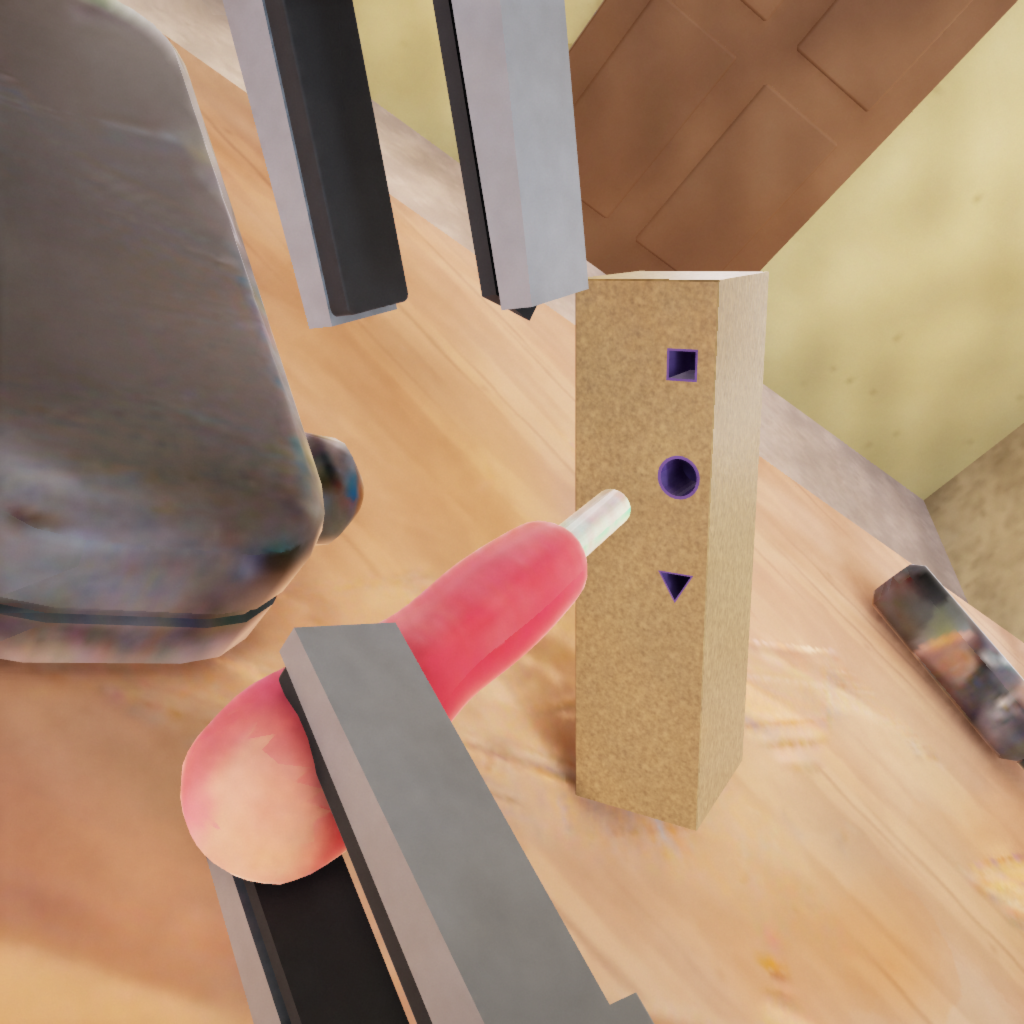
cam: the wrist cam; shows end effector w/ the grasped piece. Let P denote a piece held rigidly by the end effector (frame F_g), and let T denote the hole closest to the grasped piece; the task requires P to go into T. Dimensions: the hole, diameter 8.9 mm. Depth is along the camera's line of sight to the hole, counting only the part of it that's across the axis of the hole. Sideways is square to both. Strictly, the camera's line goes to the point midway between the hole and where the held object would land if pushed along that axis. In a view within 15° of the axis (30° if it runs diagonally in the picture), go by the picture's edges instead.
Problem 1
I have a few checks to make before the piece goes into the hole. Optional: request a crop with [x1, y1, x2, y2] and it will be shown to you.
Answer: [540, 410, 770, 640]
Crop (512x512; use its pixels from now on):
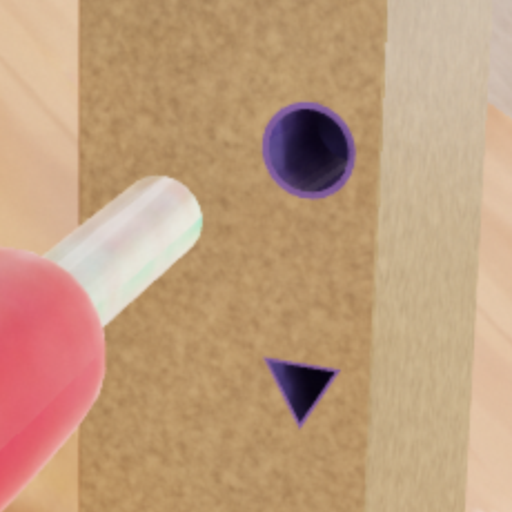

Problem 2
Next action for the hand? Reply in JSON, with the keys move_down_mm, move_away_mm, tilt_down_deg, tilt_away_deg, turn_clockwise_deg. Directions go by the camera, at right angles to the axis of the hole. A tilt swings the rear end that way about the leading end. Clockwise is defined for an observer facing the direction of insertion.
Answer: {"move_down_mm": 2.1, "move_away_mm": 0.2, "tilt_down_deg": -4, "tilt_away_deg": 2, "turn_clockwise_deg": 0}
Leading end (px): [162, 215]
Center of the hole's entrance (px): [308, 150]
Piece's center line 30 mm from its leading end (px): [28, 325]
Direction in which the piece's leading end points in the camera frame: [0.44, -0.29, 0.85]
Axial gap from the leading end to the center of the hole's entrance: 34.7 mm
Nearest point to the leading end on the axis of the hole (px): [172, 236]
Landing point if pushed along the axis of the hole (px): [299, 132]
